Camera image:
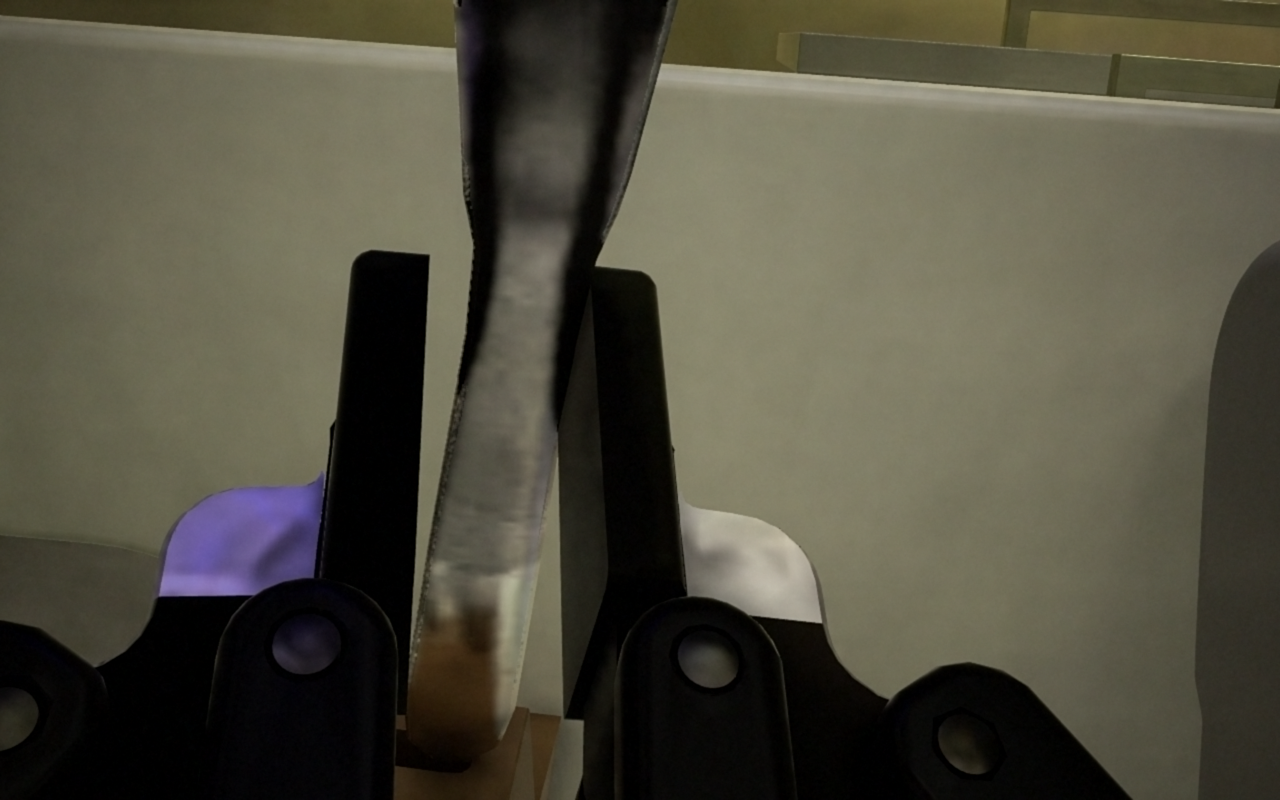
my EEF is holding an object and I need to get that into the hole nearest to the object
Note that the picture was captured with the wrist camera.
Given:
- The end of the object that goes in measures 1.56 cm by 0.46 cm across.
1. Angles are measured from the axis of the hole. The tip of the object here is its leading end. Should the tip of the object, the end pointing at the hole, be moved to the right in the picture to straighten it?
Yes

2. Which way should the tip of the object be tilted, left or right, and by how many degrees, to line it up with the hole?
Right, 7 degrees

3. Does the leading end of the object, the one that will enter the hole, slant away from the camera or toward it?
away

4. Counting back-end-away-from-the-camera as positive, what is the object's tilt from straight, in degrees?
-9 degrees

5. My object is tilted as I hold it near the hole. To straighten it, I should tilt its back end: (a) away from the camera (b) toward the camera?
a

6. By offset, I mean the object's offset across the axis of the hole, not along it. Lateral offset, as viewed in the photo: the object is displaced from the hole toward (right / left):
Right

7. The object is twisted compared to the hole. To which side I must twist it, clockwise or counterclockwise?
Clockwise

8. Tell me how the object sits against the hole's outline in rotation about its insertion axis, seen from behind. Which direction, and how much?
Counterclockwise, 8 degrees

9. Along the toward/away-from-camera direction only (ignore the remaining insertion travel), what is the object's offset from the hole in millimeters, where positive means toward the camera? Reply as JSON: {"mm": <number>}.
{"mm": 2.2}

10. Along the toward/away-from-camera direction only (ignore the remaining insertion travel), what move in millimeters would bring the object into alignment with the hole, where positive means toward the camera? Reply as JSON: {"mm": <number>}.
{"mm": -2.2}

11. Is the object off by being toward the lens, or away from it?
Toward the lens, 2.2 mm.

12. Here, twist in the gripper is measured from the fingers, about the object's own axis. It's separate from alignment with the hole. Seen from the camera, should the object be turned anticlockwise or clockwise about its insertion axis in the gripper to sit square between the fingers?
Anticlockwise

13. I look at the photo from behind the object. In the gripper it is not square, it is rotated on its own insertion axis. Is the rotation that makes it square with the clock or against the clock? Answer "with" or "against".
against
